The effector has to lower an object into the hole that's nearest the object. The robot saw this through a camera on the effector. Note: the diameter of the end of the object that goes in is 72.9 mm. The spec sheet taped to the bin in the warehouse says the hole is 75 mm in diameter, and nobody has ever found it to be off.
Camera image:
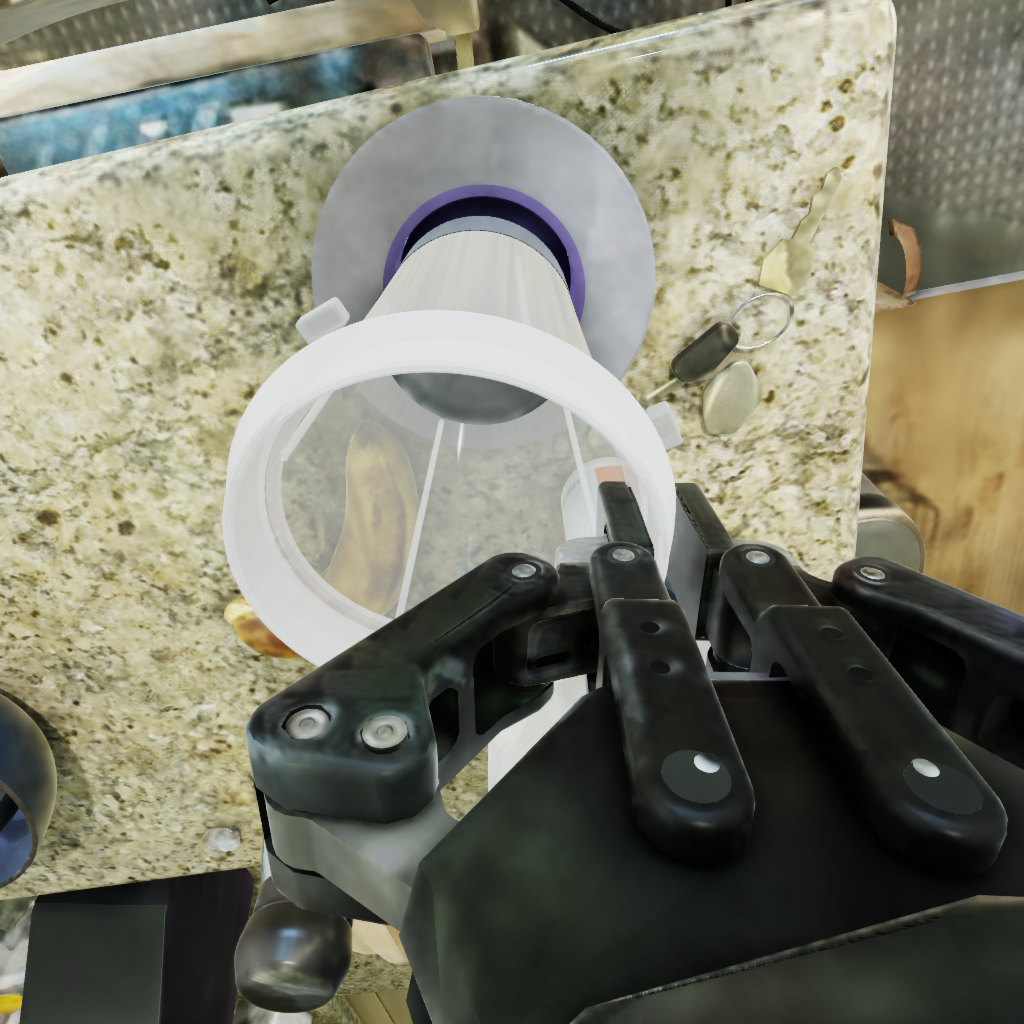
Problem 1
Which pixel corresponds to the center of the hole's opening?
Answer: (484, 295)

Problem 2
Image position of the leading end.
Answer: (481, 306)

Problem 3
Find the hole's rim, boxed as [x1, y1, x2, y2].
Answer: [393, 196, 575, 381]

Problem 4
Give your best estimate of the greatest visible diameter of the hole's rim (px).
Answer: 186 px

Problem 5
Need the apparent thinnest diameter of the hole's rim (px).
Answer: 181 px

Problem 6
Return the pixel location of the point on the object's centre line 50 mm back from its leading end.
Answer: (475, 358)

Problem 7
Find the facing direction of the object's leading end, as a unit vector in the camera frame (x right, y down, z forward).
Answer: [0.01, -0.60, 0.80]

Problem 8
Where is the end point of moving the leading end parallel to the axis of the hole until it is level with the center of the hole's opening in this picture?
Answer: (482, 302)

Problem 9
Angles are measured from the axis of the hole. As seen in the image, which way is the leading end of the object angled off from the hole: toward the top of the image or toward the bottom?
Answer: top

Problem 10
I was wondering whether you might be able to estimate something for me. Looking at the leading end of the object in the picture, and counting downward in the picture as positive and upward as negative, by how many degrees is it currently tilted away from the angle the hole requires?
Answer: -6°

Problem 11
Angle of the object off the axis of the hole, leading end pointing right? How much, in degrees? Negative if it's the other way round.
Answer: +1

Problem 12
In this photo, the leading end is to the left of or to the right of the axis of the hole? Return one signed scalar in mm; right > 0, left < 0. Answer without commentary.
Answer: -1.0

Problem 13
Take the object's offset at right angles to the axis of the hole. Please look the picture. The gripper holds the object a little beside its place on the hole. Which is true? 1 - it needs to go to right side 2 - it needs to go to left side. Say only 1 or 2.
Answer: 1

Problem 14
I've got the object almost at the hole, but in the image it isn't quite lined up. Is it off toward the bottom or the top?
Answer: bottom

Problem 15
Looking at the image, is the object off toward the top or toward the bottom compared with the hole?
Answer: It's off toward the bottom of the image.
